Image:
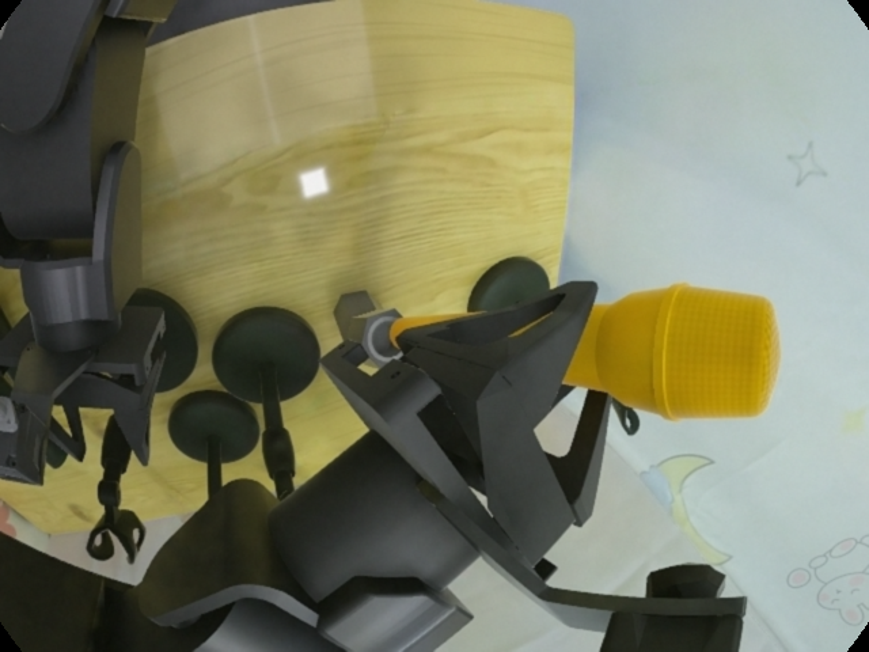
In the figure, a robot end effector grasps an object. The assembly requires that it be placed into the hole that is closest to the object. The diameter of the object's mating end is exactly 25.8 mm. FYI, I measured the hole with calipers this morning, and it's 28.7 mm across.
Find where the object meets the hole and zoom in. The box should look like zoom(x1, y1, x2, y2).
zoom(330, 270, 470, 410)
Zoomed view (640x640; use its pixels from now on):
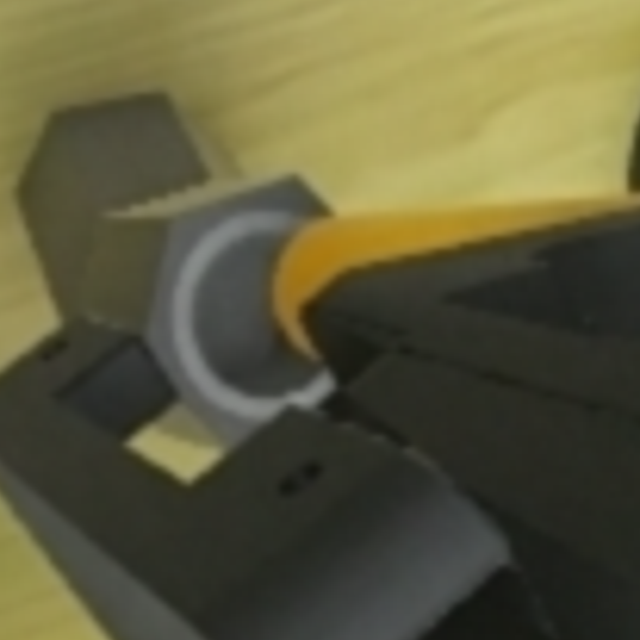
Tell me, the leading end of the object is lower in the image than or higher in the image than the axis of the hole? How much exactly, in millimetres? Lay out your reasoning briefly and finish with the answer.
Leading end at (334, 288), hole at (269, 315)
Gap along the axis ≈ 11.0 mm
Pushed straight in, it lands at (305, 287)
Its miss has a component of 31.0 px up in the image
Scale that way ≈ 5.86 px/mm
Offset = 31.0 / 5.86 = 5.3 mm
Answer: 5.3 mm higher
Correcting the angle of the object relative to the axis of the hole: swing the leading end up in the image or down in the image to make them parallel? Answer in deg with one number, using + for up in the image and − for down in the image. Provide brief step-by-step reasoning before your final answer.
Leading end at (334, 288)
10 mm back along its center line: (363, 291)
If it were straight, that would be at (363, 290)
The difference has a component of 0.3 px down in the image
At about 6.24 px/mm, that's 0.3 / 6.24 = 0.0 mm
Its tail end leans asin(0.0 / 10) = 0° that way
Answer: 0
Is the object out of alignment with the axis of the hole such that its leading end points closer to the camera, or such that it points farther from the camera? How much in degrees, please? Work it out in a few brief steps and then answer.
If it were straight, the object would be seen about 27° from end-on
It's seen about 27° from end-on
Its tail end leans 27 - 27 = 0°
Answer: 0°
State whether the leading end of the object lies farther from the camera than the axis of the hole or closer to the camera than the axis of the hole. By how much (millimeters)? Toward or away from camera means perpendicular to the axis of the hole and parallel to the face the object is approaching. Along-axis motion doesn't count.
6.4 mm farther
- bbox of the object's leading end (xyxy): [270, 217, 396, 359]
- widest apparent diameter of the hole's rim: 169 px
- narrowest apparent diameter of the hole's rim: 152 px
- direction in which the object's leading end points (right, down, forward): [-0.53, -0.02, 0.85]
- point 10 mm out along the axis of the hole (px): (294, 317)
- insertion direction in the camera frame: [-0.53, -0.01, 0.85]
